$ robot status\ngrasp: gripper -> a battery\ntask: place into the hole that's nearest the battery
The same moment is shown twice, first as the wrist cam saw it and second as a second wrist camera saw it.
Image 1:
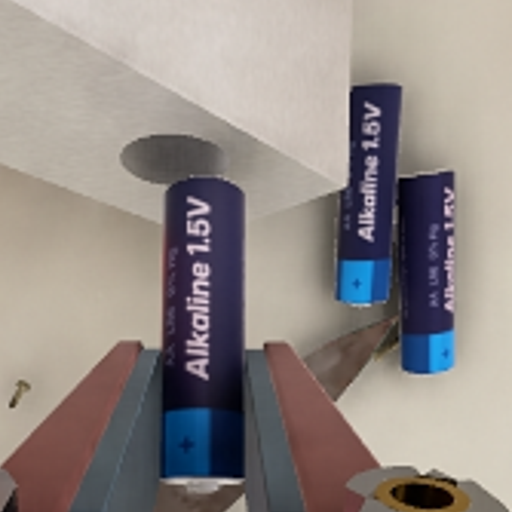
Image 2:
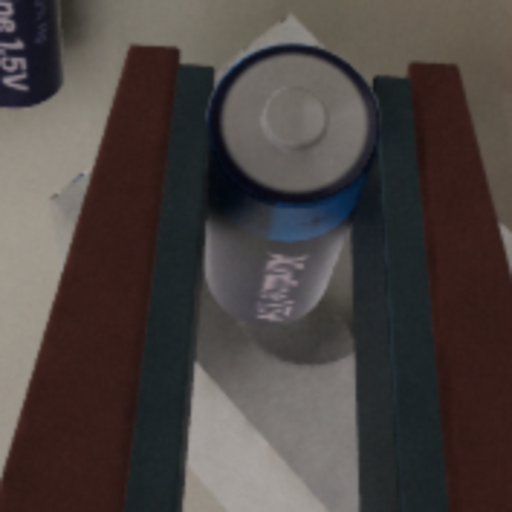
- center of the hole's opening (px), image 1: (175, 162)
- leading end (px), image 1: (204, 196)
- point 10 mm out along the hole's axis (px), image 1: (173, 220)
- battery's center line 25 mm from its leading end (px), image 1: (203, 339)
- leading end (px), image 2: (267, 264)
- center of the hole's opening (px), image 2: (308, 285)
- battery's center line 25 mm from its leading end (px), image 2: (279, 203)
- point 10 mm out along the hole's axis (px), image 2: (317, 257)
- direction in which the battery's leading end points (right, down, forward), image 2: [-0.07, 0.38, 0.92]
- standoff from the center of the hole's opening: 5.7 mm
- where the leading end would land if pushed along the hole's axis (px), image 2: (263, 280)
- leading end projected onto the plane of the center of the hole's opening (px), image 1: (205, 163)
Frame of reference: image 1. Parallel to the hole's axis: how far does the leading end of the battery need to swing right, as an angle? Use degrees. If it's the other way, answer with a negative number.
1
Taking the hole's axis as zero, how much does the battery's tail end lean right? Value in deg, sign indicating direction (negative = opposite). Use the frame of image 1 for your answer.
1
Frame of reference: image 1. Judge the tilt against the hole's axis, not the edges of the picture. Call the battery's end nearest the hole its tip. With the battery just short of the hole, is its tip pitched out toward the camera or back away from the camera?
Back away from the camera
